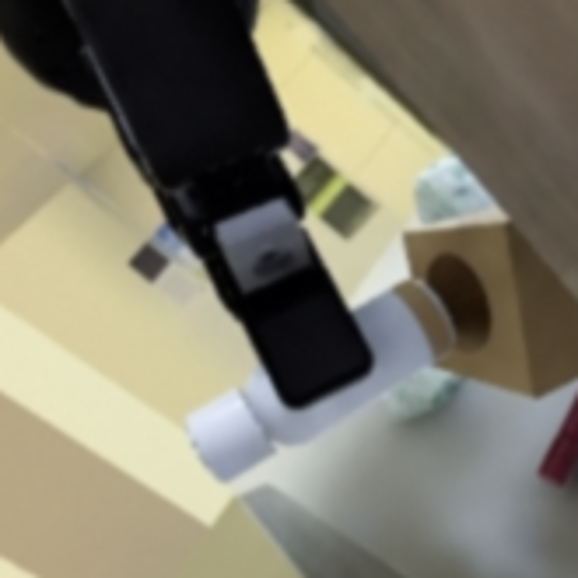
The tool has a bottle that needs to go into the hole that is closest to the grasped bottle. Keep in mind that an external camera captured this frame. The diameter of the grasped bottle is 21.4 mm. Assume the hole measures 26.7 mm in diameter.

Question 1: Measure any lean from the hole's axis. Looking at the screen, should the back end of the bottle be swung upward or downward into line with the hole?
upward

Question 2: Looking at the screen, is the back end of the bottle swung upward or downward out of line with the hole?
downward

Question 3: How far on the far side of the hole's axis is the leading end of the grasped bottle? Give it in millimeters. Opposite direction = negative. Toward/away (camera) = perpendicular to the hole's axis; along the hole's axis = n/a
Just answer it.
0

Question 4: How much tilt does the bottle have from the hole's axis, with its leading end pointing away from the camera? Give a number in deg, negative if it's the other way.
-12
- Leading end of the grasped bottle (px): (433, 312)
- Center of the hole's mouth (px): (456, 304)
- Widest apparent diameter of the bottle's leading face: 82 px
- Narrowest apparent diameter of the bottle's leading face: 26 px
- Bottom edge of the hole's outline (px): (473, 354)
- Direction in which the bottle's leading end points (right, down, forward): [0.84, -0.50, 0.23]
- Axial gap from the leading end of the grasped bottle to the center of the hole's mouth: 7 mm
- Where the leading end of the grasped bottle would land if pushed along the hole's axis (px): (455, 304)
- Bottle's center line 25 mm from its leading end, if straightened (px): (345, 343)
